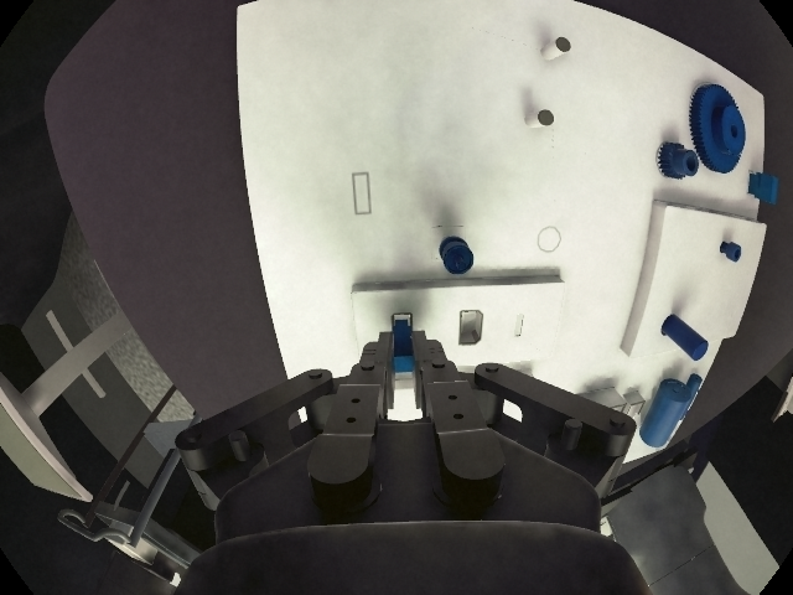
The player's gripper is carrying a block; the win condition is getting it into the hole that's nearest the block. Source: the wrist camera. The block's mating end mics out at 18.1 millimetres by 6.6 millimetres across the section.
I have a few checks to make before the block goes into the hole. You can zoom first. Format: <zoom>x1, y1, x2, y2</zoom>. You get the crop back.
<zoom>310, 290, 440, 420</zoom>
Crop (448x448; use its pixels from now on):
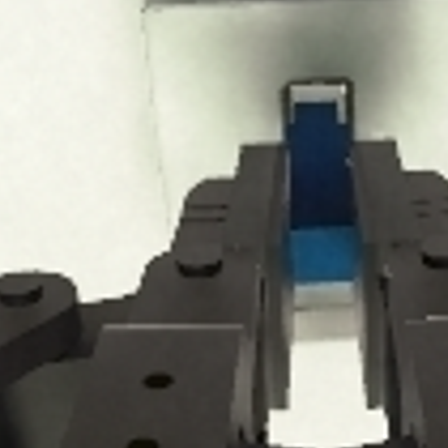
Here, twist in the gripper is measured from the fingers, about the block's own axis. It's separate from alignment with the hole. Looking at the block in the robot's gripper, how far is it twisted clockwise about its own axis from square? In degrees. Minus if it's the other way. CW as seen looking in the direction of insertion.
-3
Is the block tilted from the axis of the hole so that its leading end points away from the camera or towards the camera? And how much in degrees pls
2 deg towards
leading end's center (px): (320, 150)
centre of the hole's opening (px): (320, 142)
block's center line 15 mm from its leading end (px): (323, 208)
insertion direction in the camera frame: [-0.01, -0.43, 0.90]
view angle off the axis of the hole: 31 deg
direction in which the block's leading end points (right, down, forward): [-0.01, -0.45, 0.89]
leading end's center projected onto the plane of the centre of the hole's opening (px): (320, 142)
